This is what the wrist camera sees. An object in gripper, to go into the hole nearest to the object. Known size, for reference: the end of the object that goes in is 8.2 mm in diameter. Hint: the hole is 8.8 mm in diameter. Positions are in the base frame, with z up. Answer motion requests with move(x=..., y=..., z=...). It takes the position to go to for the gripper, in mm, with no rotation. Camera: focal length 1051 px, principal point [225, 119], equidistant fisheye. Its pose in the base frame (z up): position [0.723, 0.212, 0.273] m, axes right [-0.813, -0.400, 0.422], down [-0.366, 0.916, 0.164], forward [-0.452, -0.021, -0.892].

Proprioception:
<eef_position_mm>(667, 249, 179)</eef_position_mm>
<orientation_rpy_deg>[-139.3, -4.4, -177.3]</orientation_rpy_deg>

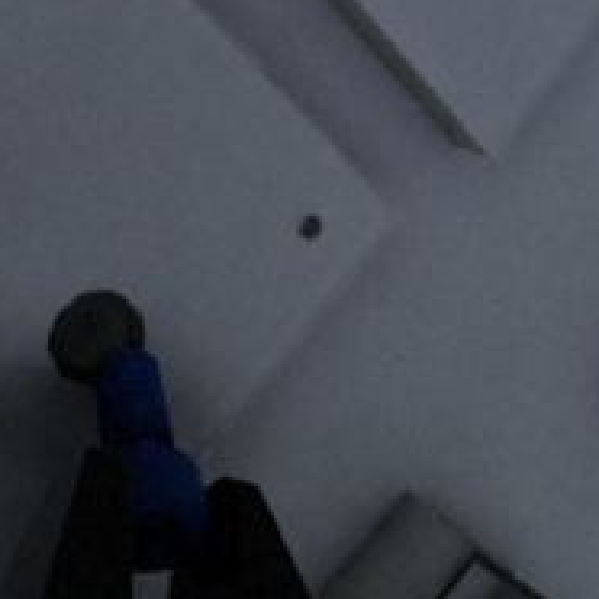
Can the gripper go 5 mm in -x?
move(x=662, y=249, z=179)
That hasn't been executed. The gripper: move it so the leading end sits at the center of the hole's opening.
move(x=671, y=247, z=176)
